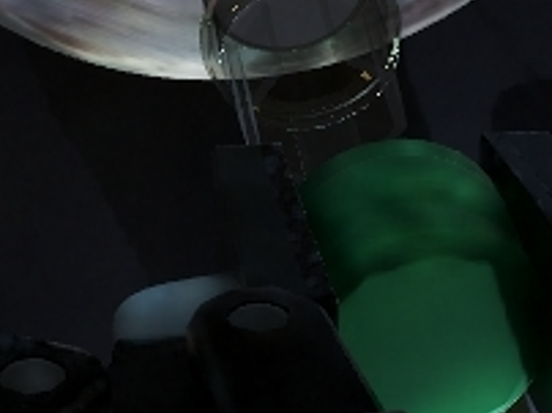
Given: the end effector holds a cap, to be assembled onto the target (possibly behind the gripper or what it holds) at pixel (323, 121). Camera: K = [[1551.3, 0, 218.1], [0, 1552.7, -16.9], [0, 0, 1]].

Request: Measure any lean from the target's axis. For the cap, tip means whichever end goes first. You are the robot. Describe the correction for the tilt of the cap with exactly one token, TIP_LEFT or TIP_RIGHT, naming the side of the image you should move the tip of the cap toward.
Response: TIP_RIGHT
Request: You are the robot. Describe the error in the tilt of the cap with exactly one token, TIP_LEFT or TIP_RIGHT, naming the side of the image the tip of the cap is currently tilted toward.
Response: TIP_LEFT
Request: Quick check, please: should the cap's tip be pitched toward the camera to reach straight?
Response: Yes
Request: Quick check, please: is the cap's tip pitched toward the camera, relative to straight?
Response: No
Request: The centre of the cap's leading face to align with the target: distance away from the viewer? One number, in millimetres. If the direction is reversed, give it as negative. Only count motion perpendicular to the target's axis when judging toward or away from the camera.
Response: -1.5
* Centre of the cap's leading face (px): [388, 237]
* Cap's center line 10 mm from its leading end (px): [408, 295]
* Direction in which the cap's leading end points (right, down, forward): [-0.11, -0.45, 0.89]
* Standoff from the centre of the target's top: 20.3 mm
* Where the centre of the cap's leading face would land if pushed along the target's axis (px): [355, 122]
